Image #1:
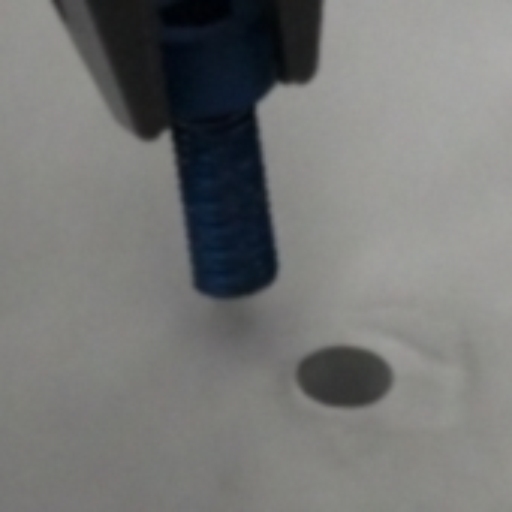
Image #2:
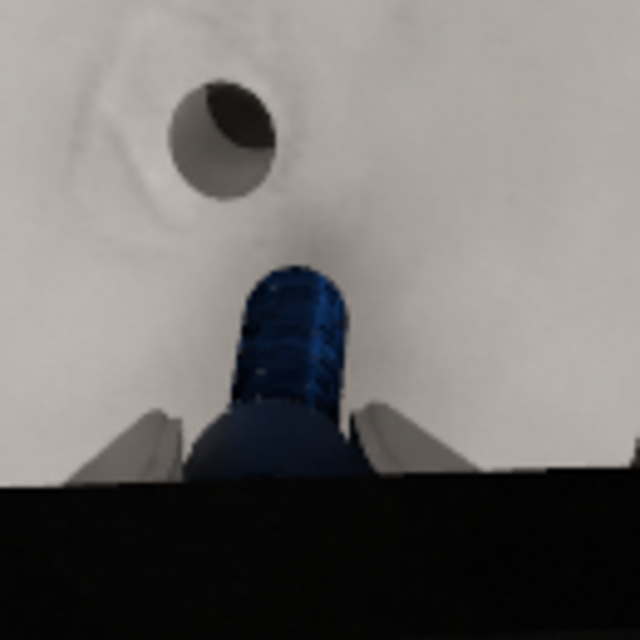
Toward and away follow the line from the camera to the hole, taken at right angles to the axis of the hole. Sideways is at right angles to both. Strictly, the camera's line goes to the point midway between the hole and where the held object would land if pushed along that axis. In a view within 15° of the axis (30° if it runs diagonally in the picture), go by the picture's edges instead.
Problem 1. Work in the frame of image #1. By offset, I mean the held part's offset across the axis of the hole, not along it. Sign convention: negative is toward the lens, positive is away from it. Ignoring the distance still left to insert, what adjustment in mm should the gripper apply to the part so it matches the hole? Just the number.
-7.7
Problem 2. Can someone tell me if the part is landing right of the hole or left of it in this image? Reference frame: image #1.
It's landing left of it.
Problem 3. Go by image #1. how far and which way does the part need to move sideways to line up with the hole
10.5 mm right
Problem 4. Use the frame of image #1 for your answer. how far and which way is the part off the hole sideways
10.5 mm left
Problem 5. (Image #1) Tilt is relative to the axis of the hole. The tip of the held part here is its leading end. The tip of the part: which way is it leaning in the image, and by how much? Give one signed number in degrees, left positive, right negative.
-10°
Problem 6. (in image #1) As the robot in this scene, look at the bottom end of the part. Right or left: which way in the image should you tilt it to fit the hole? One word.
left
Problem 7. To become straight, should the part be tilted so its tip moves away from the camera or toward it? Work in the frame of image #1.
It should be tilted so its tip moves away from the camera.
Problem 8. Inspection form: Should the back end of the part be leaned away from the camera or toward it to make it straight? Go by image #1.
The back end should be leaned 9° toward the camera.
